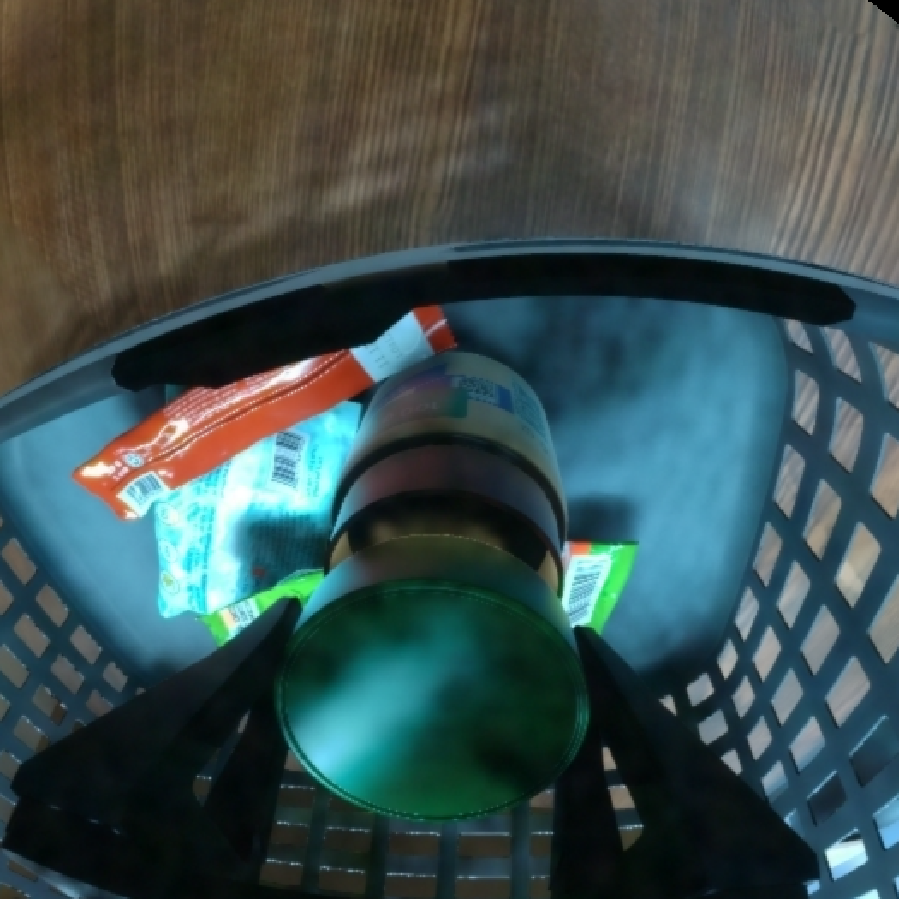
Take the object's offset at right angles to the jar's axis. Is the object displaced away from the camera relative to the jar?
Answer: Yes

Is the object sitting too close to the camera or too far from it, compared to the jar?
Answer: Too far

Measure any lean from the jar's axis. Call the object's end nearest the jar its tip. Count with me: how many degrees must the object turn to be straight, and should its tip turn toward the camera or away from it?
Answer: 18 degrees, toward the camera.

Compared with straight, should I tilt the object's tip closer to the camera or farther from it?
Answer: Closer to the camera.
